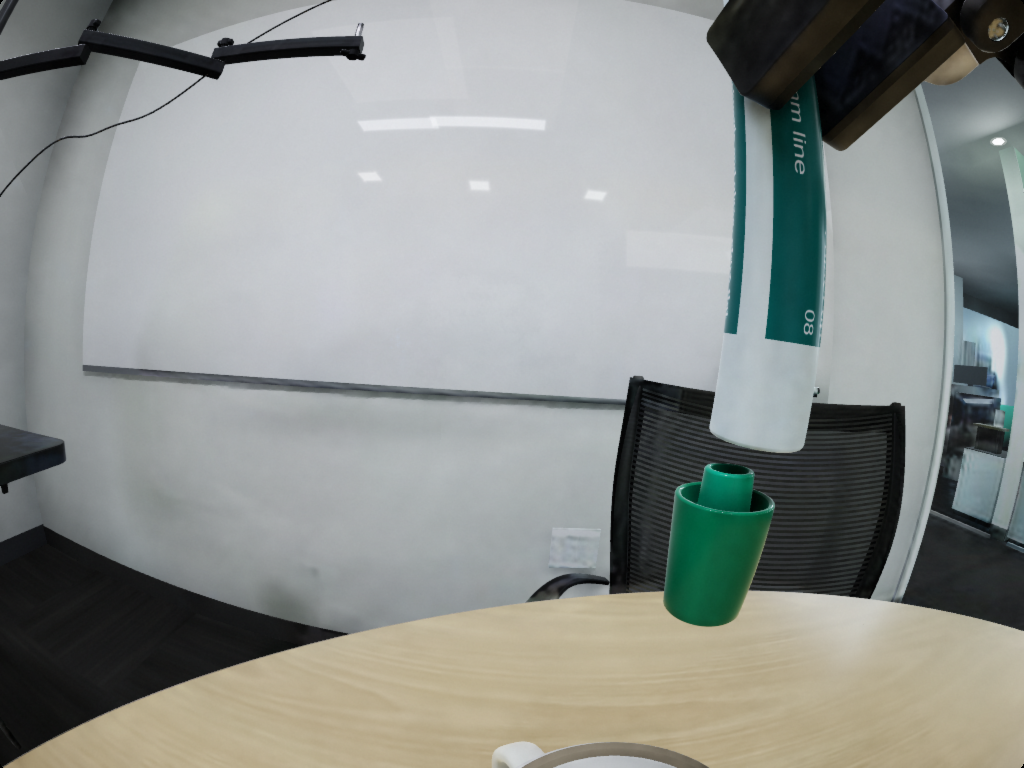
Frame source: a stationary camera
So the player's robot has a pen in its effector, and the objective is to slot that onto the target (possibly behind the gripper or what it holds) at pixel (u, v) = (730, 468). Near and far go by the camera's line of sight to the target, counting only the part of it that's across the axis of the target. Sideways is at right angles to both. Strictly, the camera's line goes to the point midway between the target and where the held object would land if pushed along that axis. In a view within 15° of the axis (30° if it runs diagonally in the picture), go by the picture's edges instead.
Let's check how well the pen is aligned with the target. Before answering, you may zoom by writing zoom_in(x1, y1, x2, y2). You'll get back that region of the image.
zoom_in(630, 280, 880, 530)
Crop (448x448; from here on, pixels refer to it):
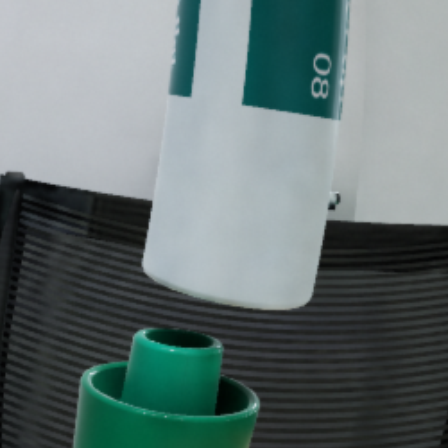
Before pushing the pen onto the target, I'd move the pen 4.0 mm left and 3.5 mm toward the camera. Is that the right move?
Not yet. Tilt the pen's top 3° left and 4° away from the camera, pivoting on its lower end. Then make that move, and push it straight on.
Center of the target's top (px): [179, 338]
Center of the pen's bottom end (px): [226, 284]
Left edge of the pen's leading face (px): [141, 268]
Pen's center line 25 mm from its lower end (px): [261, 34]
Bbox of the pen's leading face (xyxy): [141, 261, 309, 312]
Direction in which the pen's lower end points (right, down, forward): [-0.08, 0.98, 0.17]
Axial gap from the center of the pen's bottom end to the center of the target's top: 5.3 mm
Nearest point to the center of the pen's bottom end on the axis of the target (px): [187, 285]
